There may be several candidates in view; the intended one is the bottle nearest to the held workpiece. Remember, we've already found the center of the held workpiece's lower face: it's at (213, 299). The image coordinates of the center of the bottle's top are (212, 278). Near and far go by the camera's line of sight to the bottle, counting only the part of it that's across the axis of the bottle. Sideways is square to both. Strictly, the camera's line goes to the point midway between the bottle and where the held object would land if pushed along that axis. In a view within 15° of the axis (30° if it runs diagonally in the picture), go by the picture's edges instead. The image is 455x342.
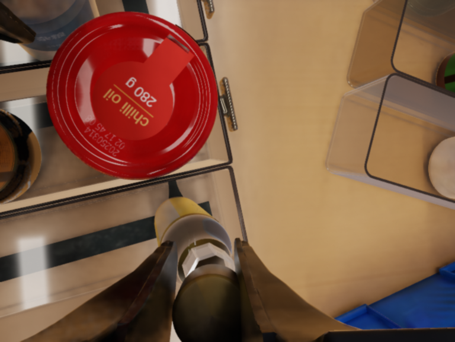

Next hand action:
Tilt the held workpiece's tail end 8 degrees to the right and 11 degrees away from the viewer, pivoting on its leading end. Shift the held workpiece 3.9 mm to the right and 5.8 mm toward the viewer. Then slide it straight on.
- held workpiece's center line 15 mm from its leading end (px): (212, 311)
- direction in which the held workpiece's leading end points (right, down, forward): [-0.02, 0.07, 1.00]
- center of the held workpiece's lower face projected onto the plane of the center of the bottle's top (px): (211, 295)
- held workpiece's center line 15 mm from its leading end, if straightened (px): (221, 315)
